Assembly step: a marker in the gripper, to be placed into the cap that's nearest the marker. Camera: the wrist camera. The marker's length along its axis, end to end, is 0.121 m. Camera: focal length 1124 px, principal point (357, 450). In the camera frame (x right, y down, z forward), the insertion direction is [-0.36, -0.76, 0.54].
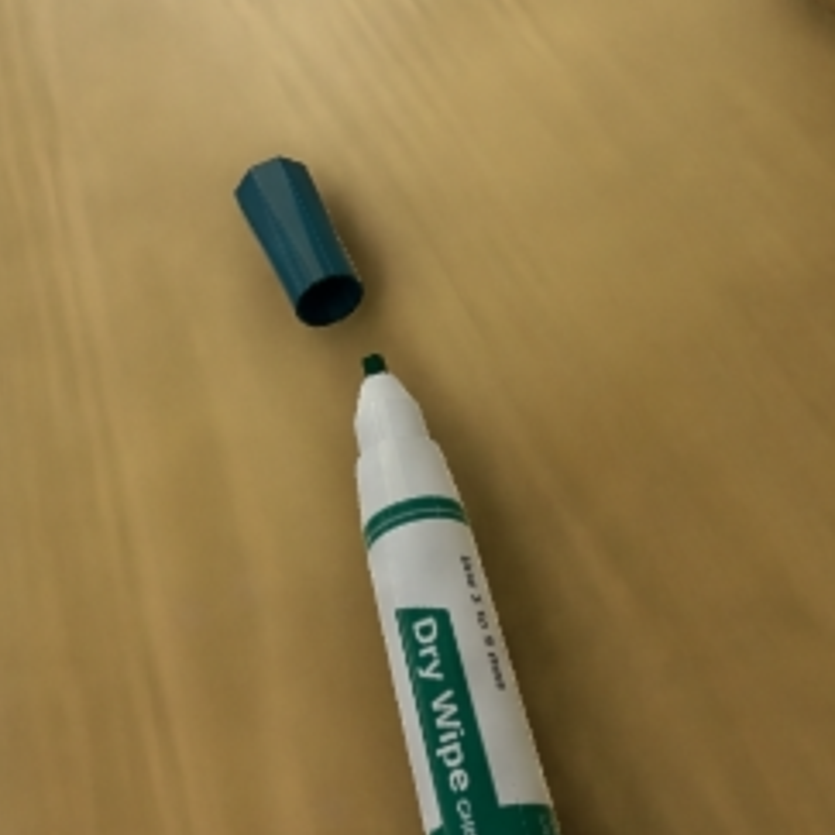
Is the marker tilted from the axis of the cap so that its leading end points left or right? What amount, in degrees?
Right, 10°
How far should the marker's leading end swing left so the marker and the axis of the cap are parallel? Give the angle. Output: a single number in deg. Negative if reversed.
10
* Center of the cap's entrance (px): (329, 300)
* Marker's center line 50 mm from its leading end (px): (432, 591)
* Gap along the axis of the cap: 18 mm
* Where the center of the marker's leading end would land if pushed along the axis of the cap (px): (338, 287)
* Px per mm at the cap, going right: 5.1
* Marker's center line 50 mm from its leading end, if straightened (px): (487, 574)
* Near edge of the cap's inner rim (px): (319, 281)
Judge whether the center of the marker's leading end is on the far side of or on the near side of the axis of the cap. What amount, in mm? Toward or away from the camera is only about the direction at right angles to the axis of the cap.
Near side, 2 mm
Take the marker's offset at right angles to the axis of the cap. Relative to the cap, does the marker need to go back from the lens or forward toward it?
Back from the lens, 2 mm.
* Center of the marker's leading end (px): (373, 354)
